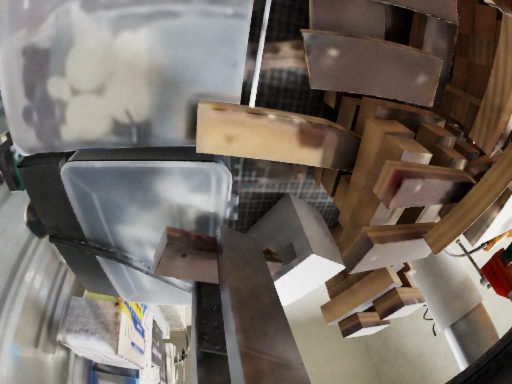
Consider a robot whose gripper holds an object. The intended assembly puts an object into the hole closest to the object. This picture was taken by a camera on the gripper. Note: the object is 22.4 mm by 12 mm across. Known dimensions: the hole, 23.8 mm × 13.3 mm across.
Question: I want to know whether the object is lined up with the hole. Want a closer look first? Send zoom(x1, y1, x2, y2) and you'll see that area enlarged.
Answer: zoom(100, 140, 330, 370)
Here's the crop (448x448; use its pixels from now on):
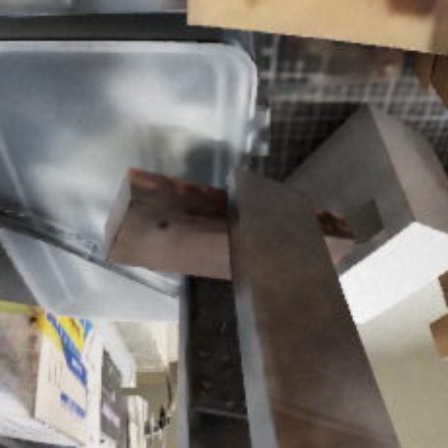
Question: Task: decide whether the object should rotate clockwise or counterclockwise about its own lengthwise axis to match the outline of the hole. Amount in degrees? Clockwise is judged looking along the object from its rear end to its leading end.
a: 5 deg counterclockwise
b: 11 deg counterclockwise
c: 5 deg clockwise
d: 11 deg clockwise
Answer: d
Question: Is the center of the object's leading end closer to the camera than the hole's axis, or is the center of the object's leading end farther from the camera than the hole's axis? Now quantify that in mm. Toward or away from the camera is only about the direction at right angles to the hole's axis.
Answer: 6.7 mm closer
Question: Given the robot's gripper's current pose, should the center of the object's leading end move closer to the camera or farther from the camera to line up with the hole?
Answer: farther
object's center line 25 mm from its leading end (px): (261, 242)
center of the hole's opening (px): (354, 231)
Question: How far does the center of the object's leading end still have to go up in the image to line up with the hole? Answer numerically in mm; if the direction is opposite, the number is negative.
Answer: 8.6
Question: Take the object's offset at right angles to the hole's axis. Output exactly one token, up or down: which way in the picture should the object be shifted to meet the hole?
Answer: up
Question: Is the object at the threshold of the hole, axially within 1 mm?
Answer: no
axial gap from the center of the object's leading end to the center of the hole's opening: 13.7 mm
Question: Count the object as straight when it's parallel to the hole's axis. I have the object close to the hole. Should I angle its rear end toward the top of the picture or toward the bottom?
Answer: Top
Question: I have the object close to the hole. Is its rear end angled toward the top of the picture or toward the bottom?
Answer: Bottom
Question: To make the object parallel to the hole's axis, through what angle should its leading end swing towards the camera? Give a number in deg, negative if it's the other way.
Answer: 1
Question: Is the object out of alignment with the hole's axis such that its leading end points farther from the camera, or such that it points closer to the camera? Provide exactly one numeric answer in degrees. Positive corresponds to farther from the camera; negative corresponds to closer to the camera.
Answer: 1
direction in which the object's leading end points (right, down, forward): [0.79, 0.29, 0.54]
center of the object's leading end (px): (329, 250)
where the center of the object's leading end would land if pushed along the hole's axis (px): (359, 259)
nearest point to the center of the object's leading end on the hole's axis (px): (325, 221)
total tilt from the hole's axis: 8 deg
